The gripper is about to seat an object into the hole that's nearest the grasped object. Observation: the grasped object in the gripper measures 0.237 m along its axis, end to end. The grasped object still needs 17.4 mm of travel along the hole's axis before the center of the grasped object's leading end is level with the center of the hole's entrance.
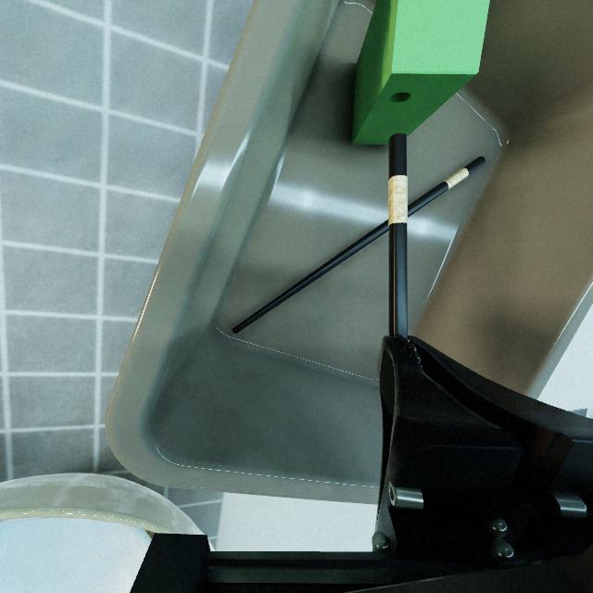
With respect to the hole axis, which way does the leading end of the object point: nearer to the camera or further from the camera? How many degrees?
13° further
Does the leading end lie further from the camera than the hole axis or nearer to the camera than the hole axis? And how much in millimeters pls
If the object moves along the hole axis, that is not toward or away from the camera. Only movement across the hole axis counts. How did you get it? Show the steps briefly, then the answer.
Leading end at (397, 136), hole at (399, 97)
Gap along the axis ≈ 17.4 mm
Pushed straight in, it lands at (402, 91)
Its miss has a component of 5.5 px nearer to the camera
Scale that way ≈ 1.11 px/mm
Offset = 5.5 / 1.11 = 5.0 mm
Final answer: 5.0 mm nearer
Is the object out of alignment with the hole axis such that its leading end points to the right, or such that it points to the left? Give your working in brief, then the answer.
Leading end at (397, 136)
50 mm back along its center line: (397, 248)
If it were straight, that would be at (386, 249)
The difference has a component of 11.0 px to the right
At about 2.25 px/mm, that's 11.0 / 2.25 = 4.9 mm
Its back end leans asin(4.9 / 50) = 6° that way, so its leading end points to the left
Final answer: left
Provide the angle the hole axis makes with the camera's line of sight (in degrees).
68
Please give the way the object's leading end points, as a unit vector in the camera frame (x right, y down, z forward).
[0.00, -1.00, 0.00]
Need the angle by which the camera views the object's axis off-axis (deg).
61
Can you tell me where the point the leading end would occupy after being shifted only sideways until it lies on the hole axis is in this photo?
(395, 140)
